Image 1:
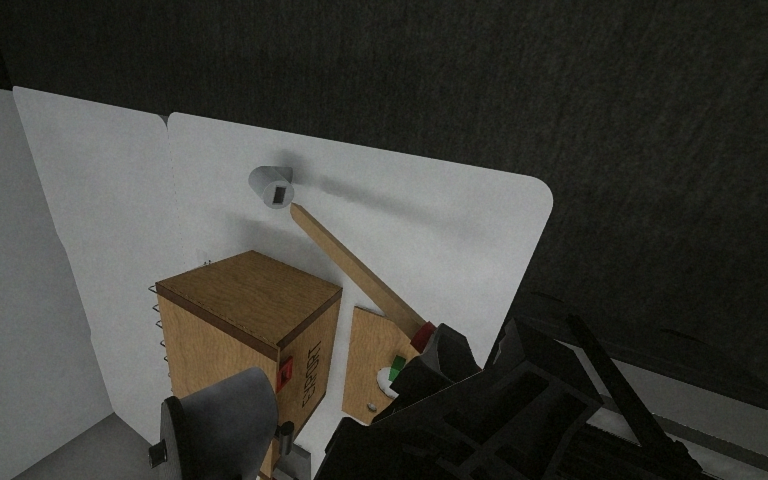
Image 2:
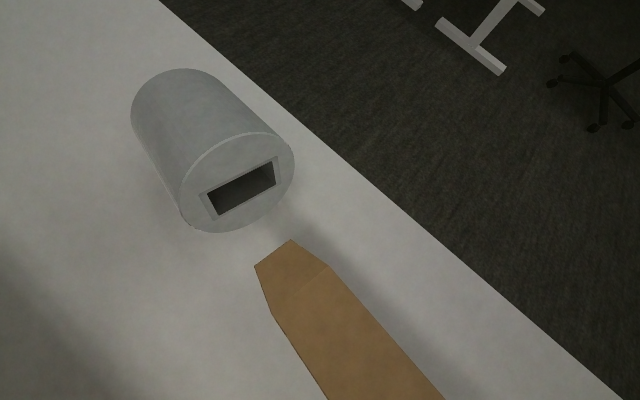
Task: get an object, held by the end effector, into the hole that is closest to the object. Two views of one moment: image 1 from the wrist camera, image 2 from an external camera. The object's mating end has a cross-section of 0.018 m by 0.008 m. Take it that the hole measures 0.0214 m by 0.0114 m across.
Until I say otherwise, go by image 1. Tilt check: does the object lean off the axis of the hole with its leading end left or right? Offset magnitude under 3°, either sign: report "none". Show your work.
Leading end at [291, 207]
50 mm back along its center line: [313, 228]
If it were straight, that would be at [313, 229]
The difference has a component of 0.5 px right
At about 0.94 px/mm, that's 0.5 / 0.94 = 0.5 mm
Its rear end leans asin(0.5 / 50) = 1° that way, so its leading end points left
=> none

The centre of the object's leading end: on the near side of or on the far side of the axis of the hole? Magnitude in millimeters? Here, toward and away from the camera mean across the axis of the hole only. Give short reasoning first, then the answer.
Image 1: leading end at [291, 207], hole at [279, 195]
Image 2: leading end at [273, 253], hole at [245, 188]
Let g be the gap along the axis, d the offset away from image 1's camera, and s the offset to the right in image 1
s ≈ 0.3 mm
In image 1 it looks 18.0 mm out along the axis: 0.58 g + 0.81 d = 18.0
In image 2 it looks -5.3 mm across the axis (right is positive): -0.8 d + 0.6 s = -5.3
Solving: g = 21.5 mm, d = 6.8 mm
=> Far side, 6.8 mm

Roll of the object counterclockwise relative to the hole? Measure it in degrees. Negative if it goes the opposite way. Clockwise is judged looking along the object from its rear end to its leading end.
5
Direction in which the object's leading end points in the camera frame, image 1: [-0.68, -0.54, 0.49]
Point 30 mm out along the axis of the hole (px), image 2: [302, 259]
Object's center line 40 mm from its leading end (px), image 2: [376, 388]
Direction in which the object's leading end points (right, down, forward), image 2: [-0.63, -0.63, 0.45]
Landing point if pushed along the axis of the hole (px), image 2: [237, 205]
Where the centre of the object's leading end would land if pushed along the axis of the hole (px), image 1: [283, 198]

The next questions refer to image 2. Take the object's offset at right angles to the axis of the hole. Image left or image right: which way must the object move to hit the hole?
Image right

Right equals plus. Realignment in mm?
5.1 mm

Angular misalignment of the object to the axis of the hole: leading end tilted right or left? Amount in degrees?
0°
